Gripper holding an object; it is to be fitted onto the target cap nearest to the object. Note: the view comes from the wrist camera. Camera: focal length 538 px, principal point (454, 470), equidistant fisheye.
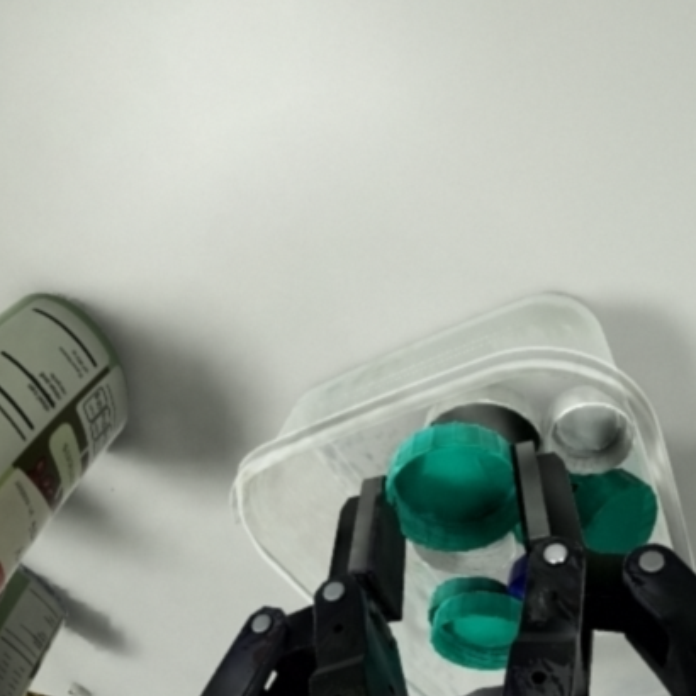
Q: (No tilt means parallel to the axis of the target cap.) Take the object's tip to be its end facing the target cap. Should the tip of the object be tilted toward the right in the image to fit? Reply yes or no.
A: yes
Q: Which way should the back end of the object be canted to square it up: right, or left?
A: It should be canted left.
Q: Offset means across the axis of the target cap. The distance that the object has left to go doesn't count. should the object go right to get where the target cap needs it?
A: yes
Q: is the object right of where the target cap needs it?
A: no
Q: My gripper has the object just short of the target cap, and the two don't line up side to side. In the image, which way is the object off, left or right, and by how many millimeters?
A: Left, 7.3 mm
